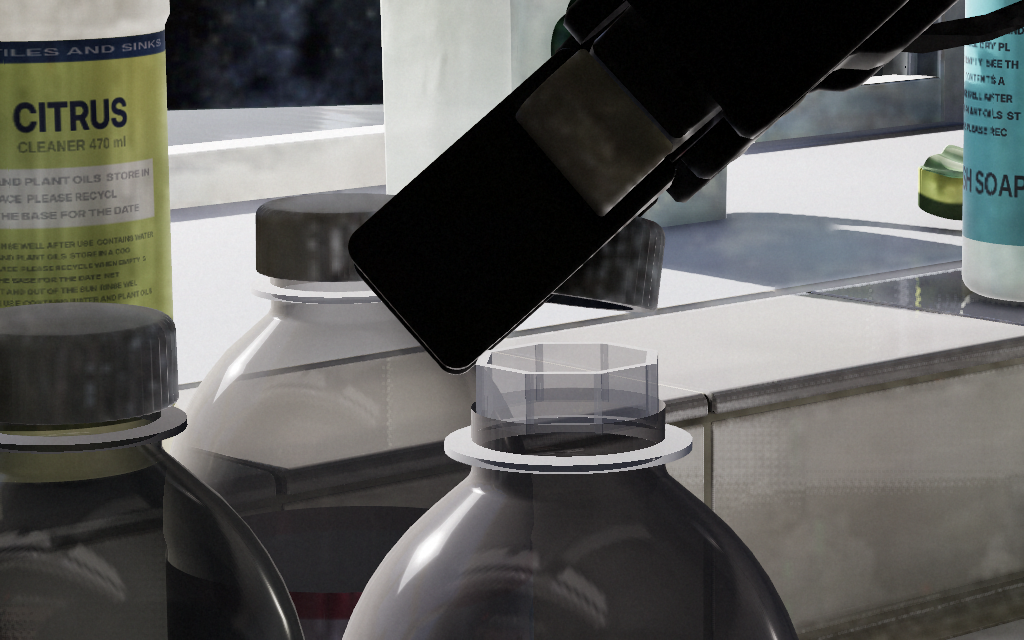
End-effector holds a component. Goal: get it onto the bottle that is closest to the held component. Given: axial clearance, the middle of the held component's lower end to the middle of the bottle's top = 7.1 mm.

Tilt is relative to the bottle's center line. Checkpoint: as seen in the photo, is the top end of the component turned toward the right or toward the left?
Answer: right
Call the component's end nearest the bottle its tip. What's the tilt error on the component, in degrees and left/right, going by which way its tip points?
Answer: 8.0° left
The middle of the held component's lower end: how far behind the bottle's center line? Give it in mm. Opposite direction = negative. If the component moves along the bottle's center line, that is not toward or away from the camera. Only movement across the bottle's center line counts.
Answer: +3.9
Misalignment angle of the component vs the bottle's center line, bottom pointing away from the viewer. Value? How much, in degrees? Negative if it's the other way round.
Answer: -12.1
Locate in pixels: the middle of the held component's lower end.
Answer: (541, 297)
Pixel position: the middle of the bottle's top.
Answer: (567, 356)
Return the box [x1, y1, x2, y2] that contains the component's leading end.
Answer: [426, 280, 655, 313]
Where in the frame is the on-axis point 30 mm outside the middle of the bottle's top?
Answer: (565, 123)
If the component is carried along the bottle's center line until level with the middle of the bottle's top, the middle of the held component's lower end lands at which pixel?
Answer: (542, 351)
